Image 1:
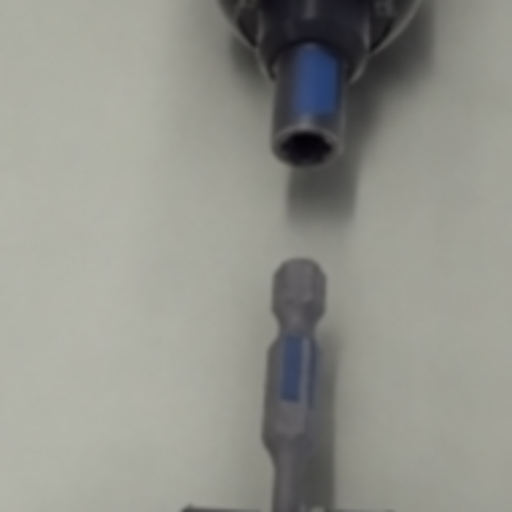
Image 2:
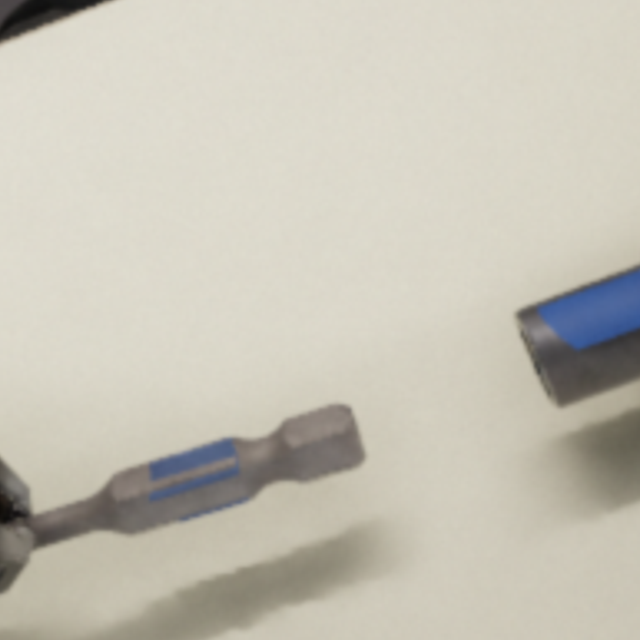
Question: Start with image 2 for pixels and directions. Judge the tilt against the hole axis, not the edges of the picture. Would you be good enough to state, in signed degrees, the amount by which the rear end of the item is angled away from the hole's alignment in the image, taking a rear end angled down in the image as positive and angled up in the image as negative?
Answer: -3°
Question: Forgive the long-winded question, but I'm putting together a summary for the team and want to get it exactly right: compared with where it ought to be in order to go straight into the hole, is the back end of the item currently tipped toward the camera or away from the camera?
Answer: Toward
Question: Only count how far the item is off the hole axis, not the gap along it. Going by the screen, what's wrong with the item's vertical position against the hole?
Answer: It's low
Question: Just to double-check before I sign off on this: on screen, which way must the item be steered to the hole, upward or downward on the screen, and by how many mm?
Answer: Upward, 0.6 mm
